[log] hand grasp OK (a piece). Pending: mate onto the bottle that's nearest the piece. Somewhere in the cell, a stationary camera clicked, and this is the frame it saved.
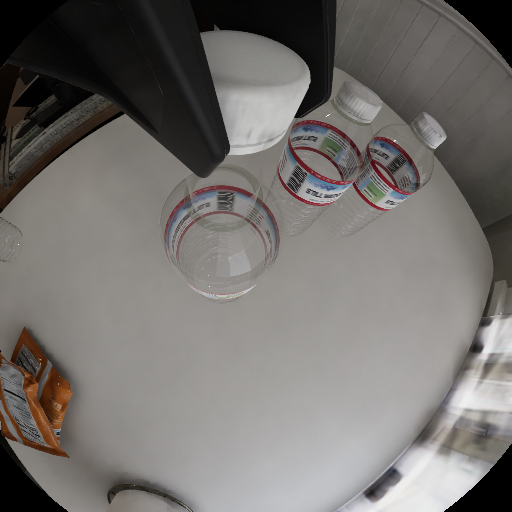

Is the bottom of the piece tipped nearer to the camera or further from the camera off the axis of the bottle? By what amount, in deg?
5 degrees further

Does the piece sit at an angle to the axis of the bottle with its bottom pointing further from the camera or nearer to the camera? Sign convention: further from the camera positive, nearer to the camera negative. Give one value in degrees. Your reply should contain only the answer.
5

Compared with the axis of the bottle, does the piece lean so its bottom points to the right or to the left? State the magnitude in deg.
4 degrees left

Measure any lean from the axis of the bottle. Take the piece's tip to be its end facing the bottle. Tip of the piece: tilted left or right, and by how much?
Left by 4°

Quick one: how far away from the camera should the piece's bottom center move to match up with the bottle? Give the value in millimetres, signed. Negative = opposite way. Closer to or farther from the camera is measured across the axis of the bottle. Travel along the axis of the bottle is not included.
-0.1
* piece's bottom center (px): (228, 107)
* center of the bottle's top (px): (223, 193)
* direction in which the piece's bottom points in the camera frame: [-0.21, 0.19, 0.96]
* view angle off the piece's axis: 50 degrees
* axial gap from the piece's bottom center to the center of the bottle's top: 38.4 mm
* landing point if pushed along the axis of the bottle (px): (224, 193)
